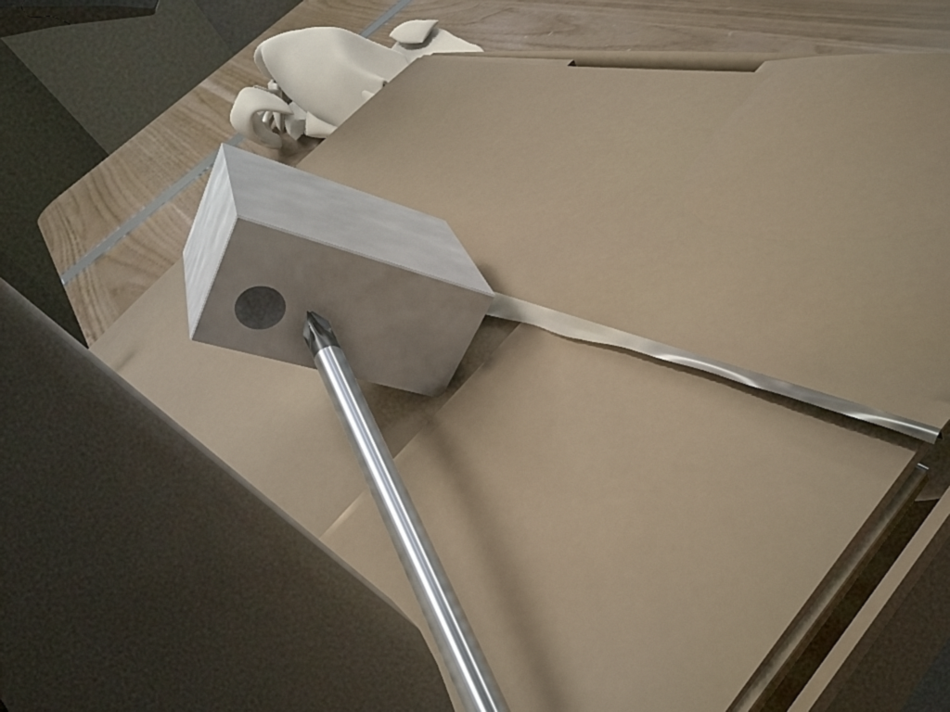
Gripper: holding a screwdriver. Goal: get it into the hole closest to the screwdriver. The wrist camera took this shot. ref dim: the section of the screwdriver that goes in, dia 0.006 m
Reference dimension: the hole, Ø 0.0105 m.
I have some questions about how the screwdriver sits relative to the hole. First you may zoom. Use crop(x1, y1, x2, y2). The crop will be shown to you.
crop(160, 210, 390, 440)
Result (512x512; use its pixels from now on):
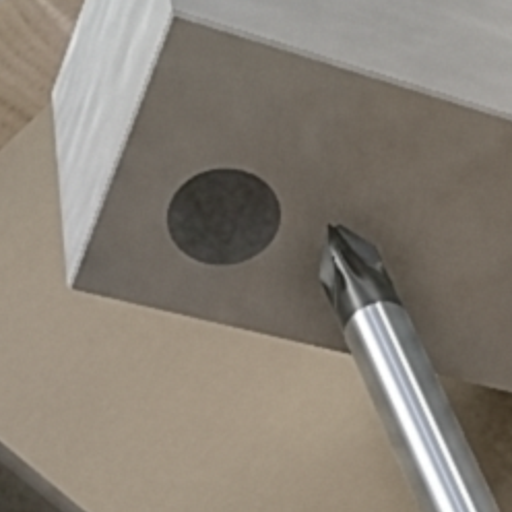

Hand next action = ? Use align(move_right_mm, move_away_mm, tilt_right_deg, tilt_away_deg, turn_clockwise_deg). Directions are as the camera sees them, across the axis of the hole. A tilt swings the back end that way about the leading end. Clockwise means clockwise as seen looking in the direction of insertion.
align(-9.5, -2.5, -5, -12, 0)

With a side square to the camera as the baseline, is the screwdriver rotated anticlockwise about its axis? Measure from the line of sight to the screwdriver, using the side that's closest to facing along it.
no
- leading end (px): (332, 229)
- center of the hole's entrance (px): (224, 217)
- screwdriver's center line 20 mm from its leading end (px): (396, 371)
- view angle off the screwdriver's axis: 43 degrees
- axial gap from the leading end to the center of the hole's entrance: 3 mm
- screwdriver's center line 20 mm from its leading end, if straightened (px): (367, 344)
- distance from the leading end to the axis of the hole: 10 mm
